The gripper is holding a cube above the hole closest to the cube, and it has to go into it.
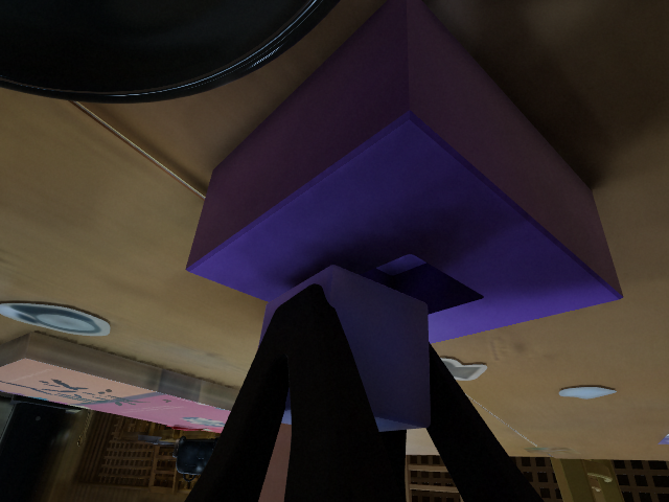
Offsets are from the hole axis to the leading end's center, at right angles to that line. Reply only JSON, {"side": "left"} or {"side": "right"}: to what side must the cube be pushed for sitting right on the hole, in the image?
{"side": "right"}

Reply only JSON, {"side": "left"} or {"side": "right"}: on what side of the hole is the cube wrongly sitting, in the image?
{"side": "left"}

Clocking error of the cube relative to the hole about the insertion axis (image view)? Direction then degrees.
CCW 6 deg

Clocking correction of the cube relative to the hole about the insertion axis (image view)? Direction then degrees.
CW 6 deg

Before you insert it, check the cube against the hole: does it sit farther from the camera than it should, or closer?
Closer

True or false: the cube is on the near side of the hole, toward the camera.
True
